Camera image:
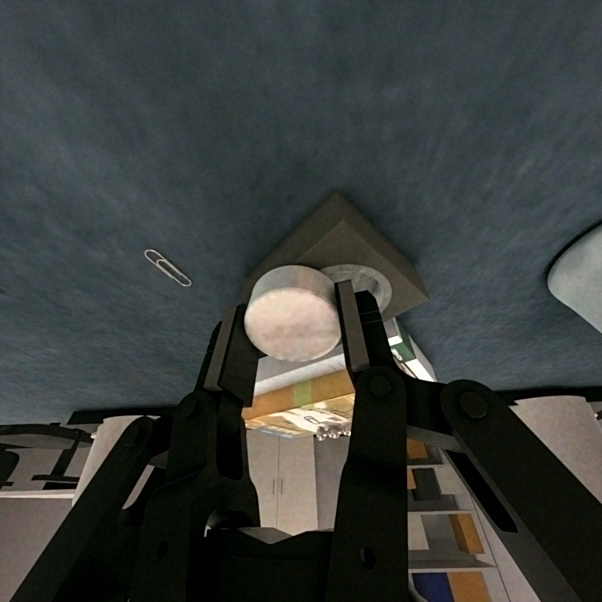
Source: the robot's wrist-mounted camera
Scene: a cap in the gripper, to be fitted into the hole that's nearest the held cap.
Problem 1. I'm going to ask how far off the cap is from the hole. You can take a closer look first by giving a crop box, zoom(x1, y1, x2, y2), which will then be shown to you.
zoom(50, 150, 380, 480)
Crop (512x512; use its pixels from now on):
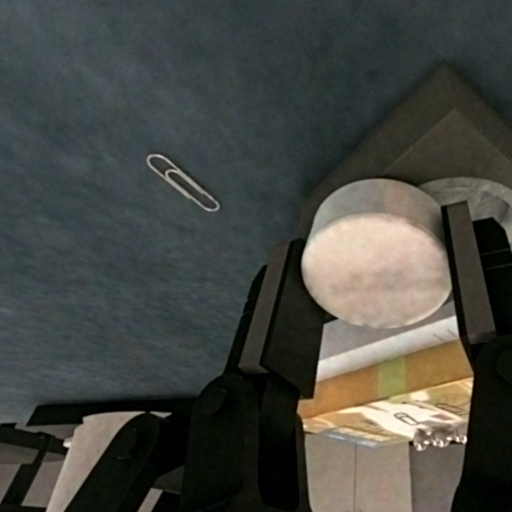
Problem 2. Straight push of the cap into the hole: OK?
Not yet. Swing the cap's tail end 3° right and 14° to the far side, pivoting on its leading end. Shift the cap 21 mm right and 8 mm to the far side. Then slide it straight in.
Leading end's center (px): (381, 239)
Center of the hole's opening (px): (450, 236)
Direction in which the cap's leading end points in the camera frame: [0.05, -0.60, 0.80]
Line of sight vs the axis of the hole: 51°
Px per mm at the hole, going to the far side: 2.0
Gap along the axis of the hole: 6 mm
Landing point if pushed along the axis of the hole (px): (381, 225)
